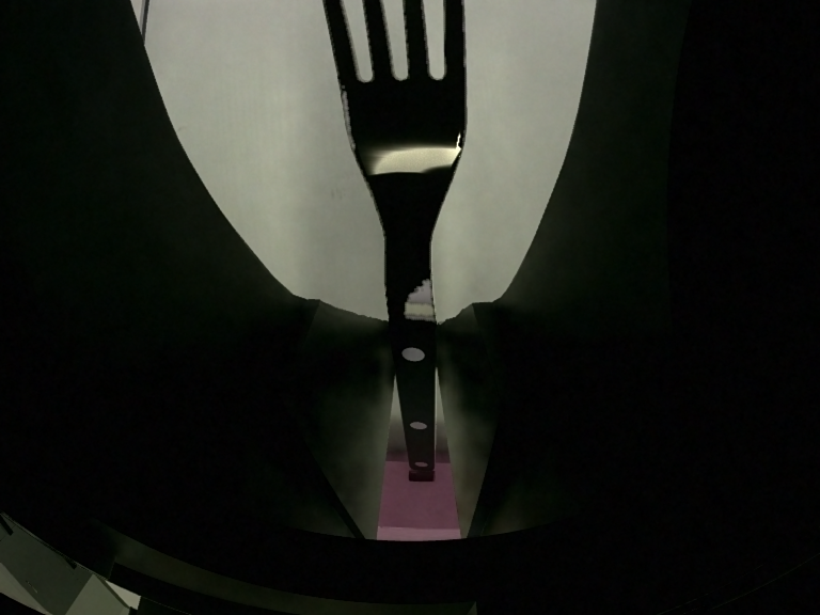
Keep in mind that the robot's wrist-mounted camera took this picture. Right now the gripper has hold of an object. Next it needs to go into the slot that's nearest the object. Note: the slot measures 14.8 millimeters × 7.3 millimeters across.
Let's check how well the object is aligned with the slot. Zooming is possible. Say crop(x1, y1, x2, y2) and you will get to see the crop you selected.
crop(370, 410, 480, 520)
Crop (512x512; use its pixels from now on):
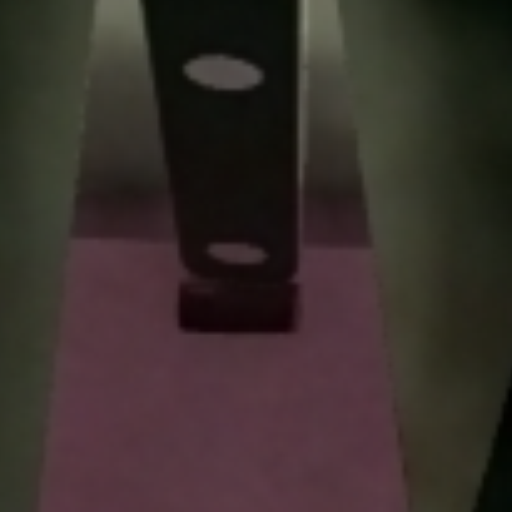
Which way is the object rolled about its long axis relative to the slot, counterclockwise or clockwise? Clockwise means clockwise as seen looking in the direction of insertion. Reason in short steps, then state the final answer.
Across its leading end, its midline runs from [205, 261] to [278, 268]
Matched to the slot, that would run from [205, 264] to [279, 265]
So it's rolled about 6° clockwise
Final answer: Clockwise
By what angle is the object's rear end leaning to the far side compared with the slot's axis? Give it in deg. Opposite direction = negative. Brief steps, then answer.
If it were straight, the object would be seen about 24° from end-on
It's seen about 19° from end-on
Its rear end leans 24 - 19 = 5° to the near side, so its leading end points to the far side
Final answer: -5
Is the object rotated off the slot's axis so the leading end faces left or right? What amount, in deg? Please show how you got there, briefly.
Leading end at [242, 265]
50 mm back along its center line: [231, 85]
If it were straight, that would be at [271, 40]
The difference has a component of 33.6 px left
At about 11.32 px/mm, that's 33.6 / 11.32 = 3.0 mm
Its rear end leans asin(3.0 / 50) = 3° that way, so its leading end points right
Final answer: 3 degrees right
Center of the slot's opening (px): [239, 306]
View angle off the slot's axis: 23 degrees
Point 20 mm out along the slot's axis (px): [248, 238]
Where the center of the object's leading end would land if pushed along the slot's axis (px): [236, 305]
